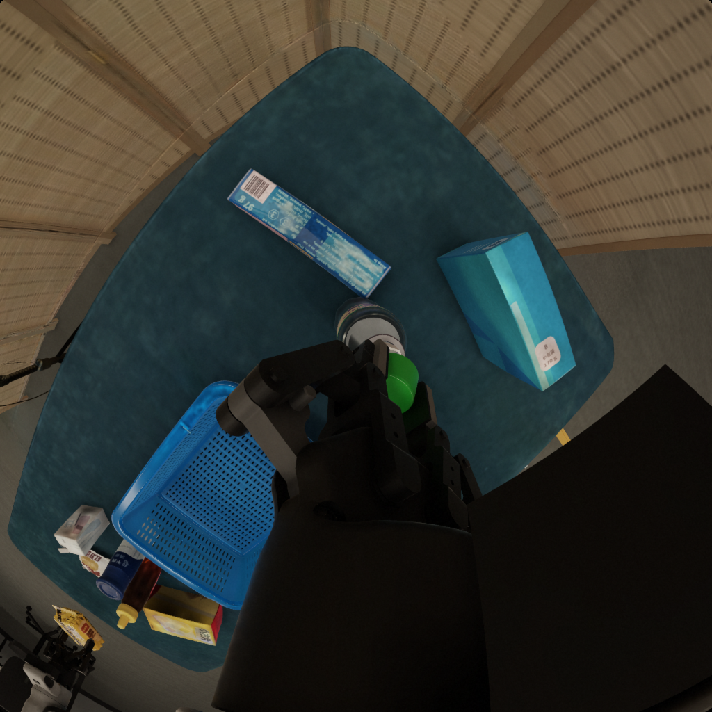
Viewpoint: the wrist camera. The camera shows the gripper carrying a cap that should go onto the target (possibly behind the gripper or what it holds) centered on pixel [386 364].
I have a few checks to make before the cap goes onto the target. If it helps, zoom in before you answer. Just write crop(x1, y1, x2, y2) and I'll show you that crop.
crop(330, 320, 430, 420)
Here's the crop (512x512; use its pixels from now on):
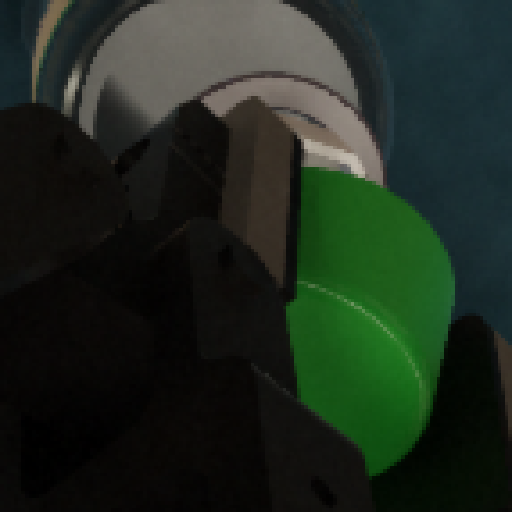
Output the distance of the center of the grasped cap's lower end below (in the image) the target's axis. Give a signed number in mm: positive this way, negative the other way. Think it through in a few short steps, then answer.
Leading end at (318, 279), target at (290, 228)
Gap along the axis ≈ 32.1 mm
Pushed straight on, it lands at (274, 210)
Its miss has a component of 17.9 px toward the top of the picture
Scale that way ≈ 7.48 px/mm
Offset = 17.9 / 7.48 = 2.4 mm
=> -2.4
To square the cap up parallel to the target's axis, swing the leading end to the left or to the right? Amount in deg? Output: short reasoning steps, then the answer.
Leading end at (318, 279)
10 mm back along its center line: (300, 336)
If it were straight, that would be at (334, 305)
The difference has a component of 30.4 px to the left
At about 9.25 px/mm, that's 30.4 / 9.25 = 3.3 mm
Its tail end leans asin(3.3 / 10) = 19° that way, so its leading end points to the right
=> 19° left
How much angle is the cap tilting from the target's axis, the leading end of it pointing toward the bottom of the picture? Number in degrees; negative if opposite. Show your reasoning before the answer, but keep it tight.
Leading end at (318, 279)
10 mm back along its center line: (300, 336)
If it were straight, that would be at (334, 305)
The difference has a component of 33.8 px toward the bottom of the picture
At about 8.9 px/mm, that's 33.8 / 8.9 = 3.8 mm
Its tail end leans asin(3.8 / 10) = 22° that way, so its leading end points toward the top of the picture
=> -22
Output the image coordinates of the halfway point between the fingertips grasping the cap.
(320, 304)
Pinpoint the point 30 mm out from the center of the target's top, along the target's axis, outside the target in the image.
(332, 294)
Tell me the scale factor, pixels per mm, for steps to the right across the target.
7.6
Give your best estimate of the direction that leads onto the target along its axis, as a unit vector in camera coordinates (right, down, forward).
[-0.07, -0.23, 0.97]
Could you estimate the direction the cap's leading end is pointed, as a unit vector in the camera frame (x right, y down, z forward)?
[0.26, -0.57, 0.78]
